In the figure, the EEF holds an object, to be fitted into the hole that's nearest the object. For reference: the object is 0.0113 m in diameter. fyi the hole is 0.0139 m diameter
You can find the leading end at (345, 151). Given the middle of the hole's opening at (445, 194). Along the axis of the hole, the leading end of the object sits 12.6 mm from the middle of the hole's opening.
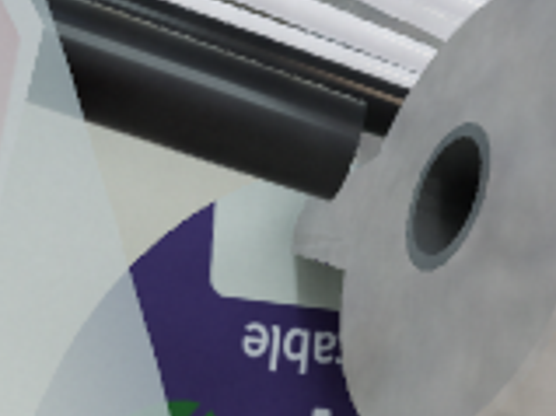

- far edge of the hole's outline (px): (421, 185)
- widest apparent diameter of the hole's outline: 126 px
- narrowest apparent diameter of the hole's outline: 55 px
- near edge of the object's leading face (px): (355, 155)
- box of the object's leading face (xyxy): [325, 101, 365, 202]
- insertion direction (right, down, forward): [0.88, 0.37, 0.31]
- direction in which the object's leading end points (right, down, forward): [0.92, 0.34, 0.21]
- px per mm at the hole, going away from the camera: 3.9
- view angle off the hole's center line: 64 deg
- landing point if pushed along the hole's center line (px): (444, 190)

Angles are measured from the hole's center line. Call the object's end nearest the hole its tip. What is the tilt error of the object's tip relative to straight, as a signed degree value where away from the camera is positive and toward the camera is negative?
-6°

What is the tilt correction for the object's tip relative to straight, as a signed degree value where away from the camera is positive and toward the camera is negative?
+6°
